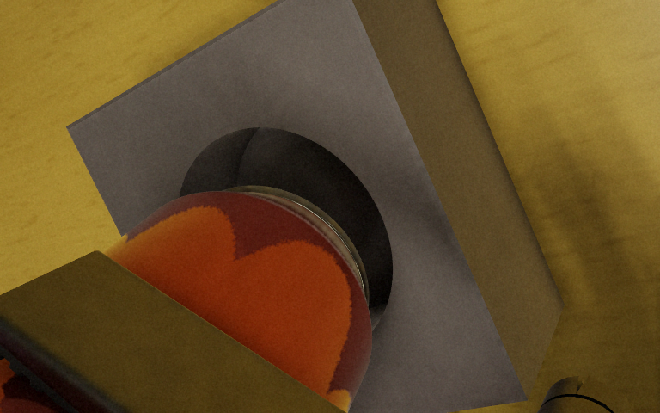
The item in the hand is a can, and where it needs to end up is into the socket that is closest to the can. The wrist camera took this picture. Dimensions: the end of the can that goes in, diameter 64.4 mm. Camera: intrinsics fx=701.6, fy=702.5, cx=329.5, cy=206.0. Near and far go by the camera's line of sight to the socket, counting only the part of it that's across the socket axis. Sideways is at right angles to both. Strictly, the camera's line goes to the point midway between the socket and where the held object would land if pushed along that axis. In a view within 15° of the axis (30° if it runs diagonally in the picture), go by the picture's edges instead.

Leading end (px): [271, 279]
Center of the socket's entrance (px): [277, 248]
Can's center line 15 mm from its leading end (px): [246, 310]
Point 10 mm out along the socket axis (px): [257, 263]
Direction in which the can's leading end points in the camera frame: [0.32, -0.41, 0.85]
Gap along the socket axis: 10 mm
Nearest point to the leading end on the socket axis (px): [257, 263]
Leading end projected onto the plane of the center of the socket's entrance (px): [290, 264]

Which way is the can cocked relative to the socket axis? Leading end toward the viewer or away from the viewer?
Away

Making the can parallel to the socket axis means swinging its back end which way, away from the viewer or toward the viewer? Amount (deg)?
Away, 3 degrees

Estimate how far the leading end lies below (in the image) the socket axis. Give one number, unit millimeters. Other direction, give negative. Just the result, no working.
+5

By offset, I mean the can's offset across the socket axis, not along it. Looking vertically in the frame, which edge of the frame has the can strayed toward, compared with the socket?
The bottom edge

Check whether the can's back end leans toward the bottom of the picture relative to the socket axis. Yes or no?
Yes

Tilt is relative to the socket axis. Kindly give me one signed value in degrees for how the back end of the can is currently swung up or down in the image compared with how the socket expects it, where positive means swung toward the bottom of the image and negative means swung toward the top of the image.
+8°

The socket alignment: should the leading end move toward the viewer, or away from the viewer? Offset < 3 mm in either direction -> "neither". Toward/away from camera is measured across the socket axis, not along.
neither

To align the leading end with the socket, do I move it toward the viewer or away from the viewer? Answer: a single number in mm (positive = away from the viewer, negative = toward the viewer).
0
